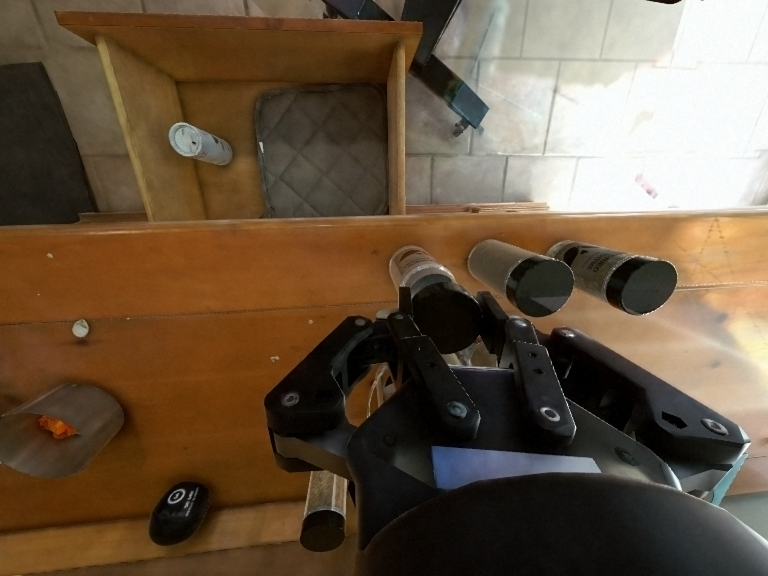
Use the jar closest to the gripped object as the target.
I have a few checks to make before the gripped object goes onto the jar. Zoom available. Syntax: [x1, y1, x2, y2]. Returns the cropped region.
[380, 250, 490, 360]
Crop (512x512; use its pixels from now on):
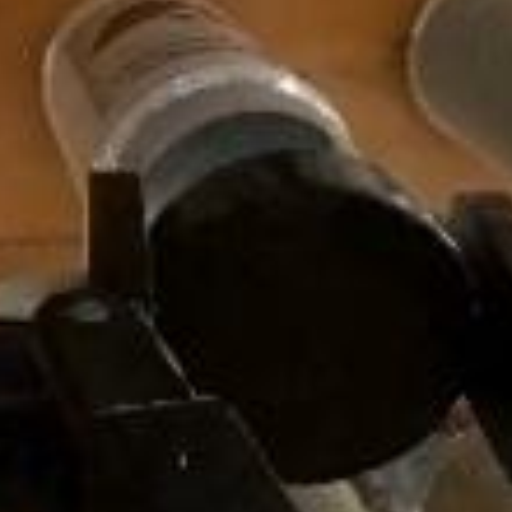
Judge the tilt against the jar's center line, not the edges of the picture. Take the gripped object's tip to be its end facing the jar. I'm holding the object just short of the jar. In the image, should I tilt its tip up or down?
Down
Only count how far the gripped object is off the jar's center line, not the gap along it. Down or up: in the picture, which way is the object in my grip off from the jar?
down
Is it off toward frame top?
No
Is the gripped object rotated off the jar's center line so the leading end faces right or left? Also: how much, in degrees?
Right, 8°
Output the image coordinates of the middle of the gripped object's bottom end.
x=289, y=298
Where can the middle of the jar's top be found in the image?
x=248, y=231
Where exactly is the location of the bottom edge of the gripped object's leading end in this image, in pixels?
x=276, y=433
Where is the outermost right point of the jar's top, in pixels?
x=379, y=226
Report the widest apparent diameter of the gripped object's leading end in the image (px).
332 px
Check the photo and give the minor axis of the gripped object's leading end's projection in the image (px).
282 px
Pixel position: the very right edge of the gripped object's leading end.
x=455, y=303
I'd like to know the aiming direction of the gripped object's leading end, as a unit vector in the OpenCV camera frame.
[0.05, -0.40, 0.91]
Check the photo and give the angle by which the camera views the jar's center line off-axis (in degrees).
28°
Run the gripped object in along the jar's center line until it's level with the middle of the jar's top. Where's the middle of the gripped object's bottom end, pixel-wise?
x=251, y=244
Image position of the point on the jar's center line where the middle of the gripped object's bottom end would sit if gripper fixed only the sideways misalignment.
x=286, y=284
